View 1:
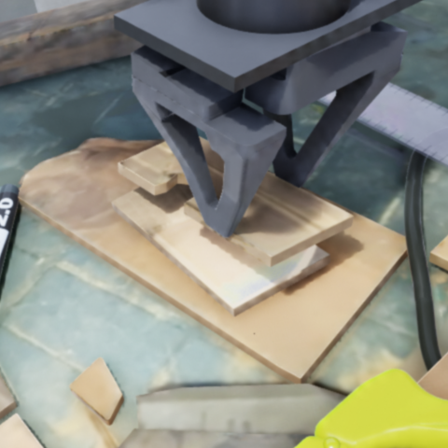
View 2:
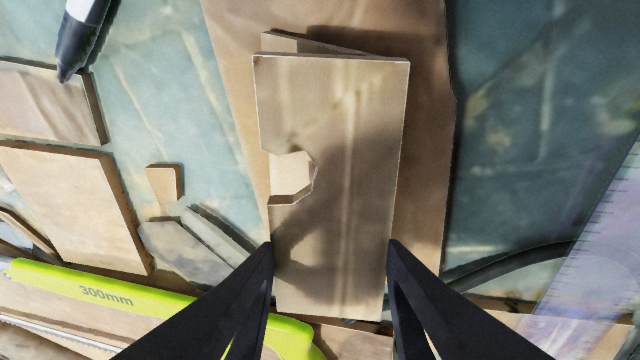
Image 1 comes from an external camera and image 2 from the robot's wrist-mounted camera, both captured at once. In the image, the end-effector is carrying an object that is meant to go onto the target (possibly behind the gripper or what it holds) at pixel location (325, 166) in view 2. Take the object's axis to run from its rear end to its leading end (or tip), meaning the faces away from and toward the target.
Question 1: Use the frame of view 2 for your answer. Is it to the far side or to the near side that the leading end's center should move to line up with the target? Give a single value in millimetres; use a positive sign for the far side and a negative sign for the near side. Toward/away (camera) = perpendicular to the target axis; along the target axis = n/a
-3.9
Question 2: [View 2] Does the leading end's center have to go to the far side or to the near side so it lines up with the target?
Near side
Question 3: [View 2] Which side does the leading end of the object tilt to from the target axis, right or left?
Left
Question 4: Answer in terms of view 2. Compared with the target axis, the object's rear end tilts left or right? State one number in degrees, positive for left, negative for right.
-8
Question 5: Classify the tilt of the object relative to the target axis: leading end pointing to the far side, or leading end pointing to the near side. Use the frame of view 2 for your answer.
Far side
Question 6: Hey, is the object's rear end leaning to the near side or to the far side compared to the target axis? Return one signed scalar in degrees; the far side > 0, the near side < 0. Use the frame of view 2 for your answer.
-8
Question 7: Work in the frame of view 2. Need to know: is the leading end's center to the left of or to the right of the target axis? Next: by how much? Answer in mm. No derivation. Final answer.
Right, 7.4 mm
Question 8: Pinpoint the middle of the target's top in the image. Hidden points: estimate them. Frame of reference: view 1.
(212, 226)
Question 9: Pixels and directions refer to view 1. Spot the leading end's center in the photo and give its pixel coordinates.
(226, 197)
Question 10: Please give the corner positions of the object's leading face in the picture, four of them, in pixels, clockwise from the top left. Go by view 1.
(118, 173), (185, 139), (351, 225), (277, 272)
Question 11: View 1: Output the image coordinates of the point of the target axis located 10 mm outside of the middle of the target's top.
(210, 212)
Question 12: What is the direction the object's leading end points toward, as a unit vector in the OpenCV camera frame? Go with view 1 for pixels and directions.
[0.13, 0.82, 0.56]
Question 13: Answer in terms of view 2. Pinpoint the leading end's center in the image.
(329, 206)
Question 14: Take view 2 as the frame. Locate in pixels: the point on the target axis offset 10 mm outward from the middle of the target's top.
(320, 178)
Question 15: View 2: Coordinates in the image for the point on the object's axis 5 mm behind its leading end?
(329, 213)
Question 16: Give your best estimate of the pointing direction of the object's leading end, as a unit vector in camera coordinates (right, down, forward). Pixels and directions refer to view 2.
[0.04, -0.43, 0.90]
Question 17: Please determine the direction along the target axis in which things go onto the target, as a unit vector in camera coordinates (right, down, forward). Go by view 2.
[0.22, -0.50, 0.84]
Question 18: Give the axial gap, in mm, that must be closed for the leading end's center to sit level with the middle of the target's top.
20.3 mm
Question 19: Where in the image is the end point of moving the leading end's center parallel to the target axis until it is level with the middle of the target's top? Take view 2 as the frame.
(338, 179)
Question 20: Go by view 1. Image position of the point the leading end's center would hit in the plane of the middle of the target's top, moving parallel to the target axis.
(229, 225)
